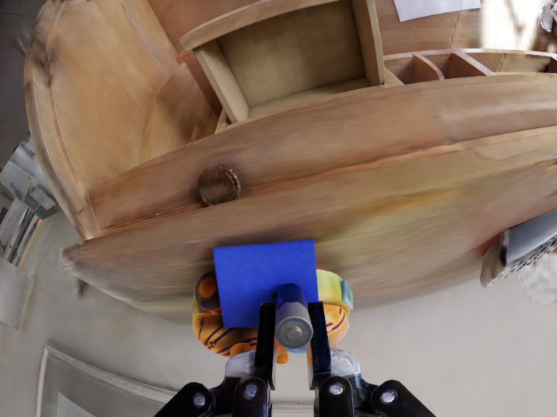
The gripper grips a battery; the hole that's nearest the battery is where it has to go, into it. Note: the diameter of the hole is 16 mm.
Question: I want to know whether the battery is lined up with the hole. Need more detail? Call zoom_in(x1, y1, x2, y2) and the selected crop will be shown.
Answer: zoom_in(250, 240, 360, 350)
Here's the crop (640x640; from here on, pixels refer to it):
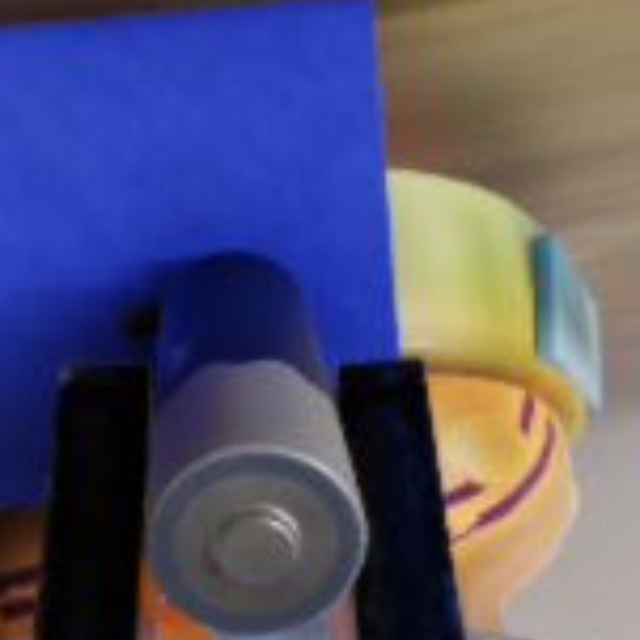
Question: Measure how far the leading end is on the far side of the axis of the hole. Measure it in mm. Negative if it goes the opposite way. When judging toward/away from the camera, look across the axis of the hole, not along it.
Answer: -5
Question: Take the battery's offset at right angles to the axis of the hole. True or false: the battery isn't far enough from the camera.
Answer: True
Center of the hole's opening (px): x=239, y=357
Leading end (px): x=234, y=319
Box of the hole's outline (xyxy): [156, 279, 322, 432]
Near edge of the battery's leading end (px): x=229, y=249
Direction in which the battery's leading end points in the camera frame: [0.02, 0.05, 1.00]
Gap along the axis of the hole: 2 mm
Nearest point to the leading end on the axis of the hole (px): x=240, y=364
